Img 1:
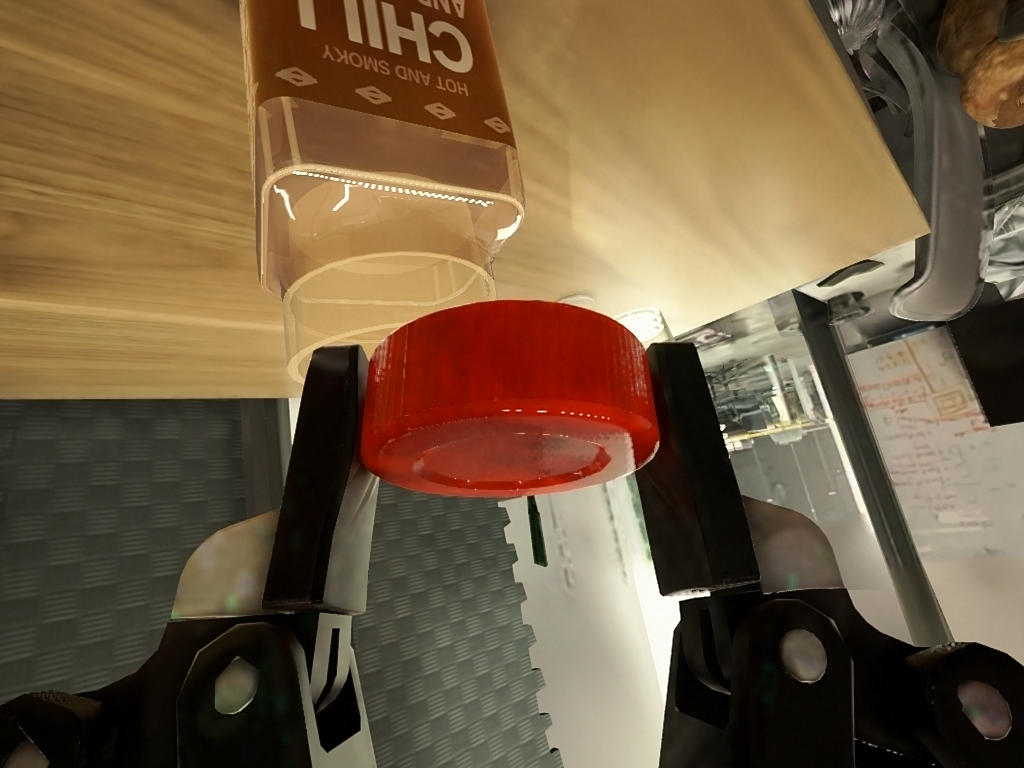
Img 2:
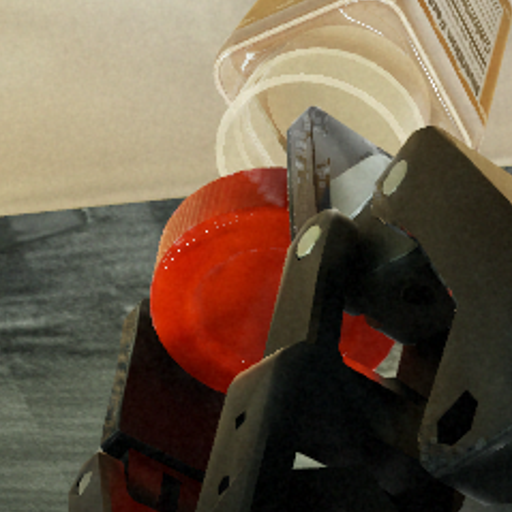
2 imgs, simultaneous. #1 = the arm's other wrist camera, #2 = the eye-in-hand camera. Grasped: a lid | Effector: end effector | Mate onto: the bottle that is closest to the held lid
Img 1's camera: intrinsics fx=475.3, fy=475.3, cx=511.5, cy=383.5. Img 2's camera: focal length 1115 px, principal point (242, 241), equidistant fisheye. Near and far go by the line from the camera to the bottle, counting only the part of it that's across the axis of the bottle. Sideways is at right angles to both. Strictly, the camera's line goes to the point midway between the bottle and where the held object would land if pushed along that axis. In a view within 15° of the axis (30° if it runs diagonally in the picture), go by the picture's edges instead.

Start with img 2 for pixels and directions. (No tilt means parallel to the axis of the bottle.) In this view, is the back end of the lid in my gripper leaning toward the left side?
No
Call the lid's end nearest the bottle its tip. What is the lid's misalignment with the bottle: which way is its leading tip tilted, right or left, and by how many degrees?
Left, 13 degrees
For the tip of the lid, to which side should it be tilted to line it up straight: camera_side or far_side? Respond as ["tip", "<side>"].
["tip", "camera_side"]
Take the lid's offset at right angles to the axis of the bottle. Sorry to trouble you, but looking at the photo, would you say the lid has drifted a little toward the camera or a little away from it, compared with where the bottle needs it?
away
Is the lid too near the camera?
No
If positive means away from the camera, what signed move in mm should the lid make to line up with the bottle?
-18.0 mm
